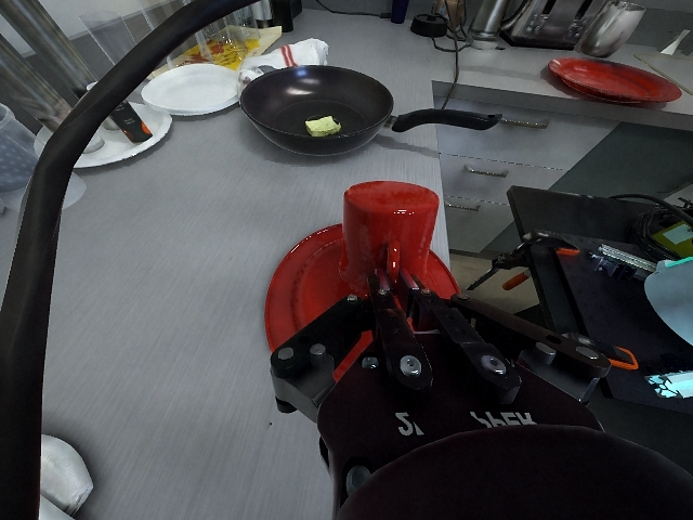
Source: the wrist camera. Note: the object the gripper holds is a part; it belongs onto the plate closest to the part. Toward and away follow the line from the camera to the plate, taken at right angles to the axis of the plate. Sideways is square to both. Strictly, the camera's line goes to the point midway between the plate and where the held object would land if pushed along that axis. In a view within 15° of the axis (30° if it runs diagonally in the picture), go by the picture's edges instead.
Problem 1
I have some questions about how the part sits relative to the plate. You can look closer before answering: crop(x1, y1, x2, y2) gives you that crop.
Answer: crop(230, 130, 530, 430)
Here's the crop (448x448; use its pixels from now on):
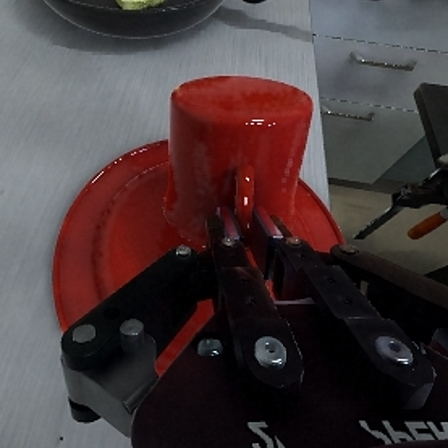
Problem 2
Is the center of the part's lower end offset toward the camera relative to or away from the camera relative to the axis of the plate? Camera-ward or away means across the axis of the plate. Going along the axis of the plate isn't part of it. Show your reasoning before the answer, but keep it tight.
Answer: Leading end at (227, 207), plate at (206, 243)
Gap along the axis ≈ 45.2 mm
Pushed straight on, it lands at (217, 232)
Its miss has a component of 14.5 px away from the camera
Scale that way ≈ 1.11 px/mm
Offset = 14.5 / 1.11 = 13.1 mm
Answer: Away
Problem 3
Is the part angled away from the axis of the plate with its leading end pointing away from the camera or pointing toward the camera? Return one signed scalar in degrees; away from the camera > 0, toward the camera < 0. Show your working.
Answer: Leading end at (227, 207)
50 mm back along its center line: (234, 142)
If it were straight, that would be at (243, 166)
The difference has a component of 24.6 px away from the camera
At about 1.31 px/mm, that's 24.6 / 1.31 = 18.8 mm
Its back end leans asin(18.8 / 50) = 22° that way, so its leading end points toward the camera
Answer: -22
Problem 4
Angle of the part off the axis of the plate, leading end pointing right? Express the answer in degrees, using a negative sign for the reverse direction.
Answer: 12
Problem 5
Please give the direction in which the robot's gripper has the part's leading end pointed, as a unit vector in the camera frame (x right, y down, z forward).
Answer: [0.00, 0.82, 0.57]
